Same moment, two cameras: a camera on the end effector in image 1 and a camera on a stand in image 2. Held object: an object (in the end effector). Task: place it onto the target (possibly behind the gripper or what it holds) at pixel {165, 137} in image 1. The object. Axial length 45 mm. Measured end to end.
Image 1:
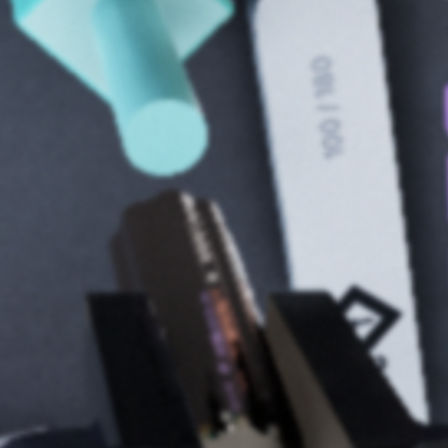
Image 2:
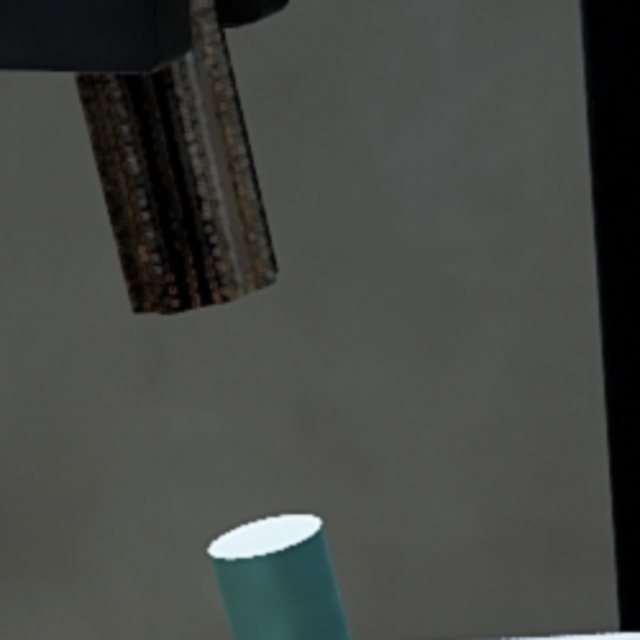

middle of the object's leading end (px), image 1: (170, 244)
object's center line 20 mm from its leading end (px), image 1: (197, 337)
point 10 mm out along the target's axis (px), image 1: (177, 173)
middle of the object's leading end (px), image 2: (205, 291)
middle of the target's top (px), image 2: (264, 536)
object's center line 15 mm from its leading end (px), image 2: (170, 142)
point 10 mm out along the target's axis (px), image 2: (240, 443)
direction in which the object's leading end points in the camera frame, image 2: [0.22, 0.91, 0.36]
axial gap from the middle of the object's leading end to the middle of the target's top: 25.0 mm
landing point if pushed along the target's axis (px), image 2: (267, 525)
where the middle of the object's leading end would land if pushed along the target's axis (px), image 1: (141, 147)
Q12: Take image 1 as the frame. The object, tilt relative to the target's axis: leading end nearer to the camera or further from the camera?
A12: further
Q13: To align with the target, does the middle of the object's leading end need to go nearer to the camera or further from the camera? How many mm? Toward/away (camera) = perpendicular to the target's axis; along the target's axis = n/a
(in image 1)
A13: 0.4 mm nearer
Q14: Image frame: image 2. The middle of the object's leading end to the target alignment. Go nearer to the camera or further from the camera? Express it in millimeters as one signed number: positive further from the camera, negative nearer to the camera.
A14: -3.6
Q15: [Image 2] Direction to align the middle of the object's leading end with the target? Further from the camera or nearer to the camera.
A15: nearer
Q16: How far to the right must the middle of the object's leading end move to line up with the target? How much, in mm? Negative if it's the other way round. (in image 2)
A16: -0.6
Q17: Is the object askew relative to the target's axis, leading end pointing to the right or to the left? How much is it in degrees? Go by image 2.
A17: 1° left
